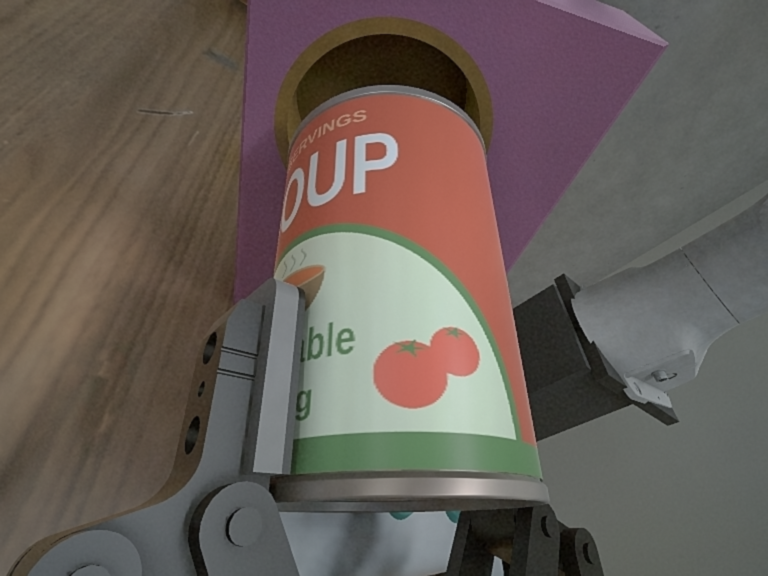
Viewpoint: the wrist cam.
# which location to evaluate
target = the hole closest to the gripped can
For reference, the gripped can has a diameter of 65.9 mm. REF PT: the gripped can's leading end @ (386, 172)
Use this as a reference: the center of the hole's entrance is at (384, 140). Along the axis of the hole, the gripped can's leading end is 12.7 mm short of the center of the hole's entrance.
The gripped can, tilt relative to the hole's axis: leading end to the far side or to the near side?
near side
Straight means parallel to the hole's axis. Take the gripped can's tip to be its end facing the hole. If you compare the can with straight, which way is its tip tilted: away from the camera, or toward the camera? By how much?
Toward the camera, 13 degrees
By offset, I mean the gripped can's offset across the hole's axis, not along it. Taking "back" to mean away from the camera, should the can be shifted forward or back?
forward
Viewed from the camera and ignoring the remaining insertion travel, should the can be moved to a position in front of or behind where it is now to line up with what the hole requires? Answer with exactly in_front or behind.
in_front
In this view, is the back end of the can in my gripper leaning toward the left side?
Yes
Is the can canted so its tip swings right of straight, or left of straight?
Right
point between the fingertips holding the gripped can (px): (390, 340)
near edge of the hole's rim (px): (377, 34)
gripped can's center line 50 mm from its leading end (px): (389, 302)
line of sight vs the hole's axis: 28°
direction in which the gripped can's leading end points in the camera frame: [-0.01, -0.87, 0.49]
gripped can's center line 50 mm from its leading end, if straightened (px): (393, 278)
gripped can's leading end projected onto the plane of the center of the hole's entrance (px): (385, 152)
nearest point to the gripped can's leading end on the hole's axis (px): (385, 159)
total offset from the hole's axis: 4.9 mm
